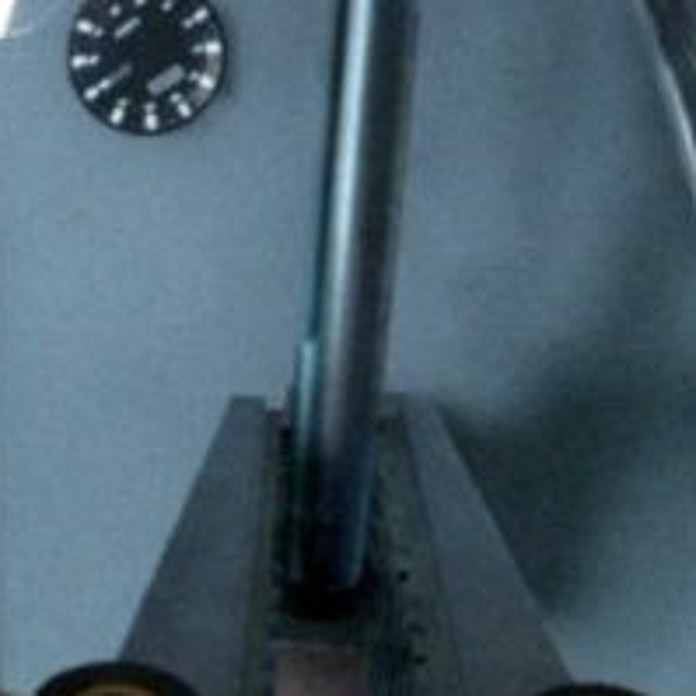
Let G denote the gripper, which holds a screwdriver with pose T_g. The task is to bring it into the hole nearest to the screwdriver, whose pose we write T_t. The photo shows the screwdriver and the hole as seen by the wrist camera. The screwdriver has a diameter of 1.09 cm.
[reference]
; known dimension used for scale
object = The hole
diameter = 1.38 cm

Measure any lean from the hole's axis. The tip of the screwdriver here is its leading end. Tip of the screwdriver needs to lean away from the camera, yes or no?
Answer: No

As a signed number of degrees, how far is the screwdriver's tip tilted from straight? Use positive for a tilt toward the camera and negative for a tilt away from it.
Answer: -2.2°

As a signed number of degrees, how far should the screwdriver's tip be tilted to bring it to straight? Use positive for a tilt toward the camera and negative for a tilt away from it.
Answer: +2.2°

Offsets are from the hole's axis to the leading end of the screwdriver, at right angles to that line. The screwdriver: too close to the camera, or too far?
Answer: Too far
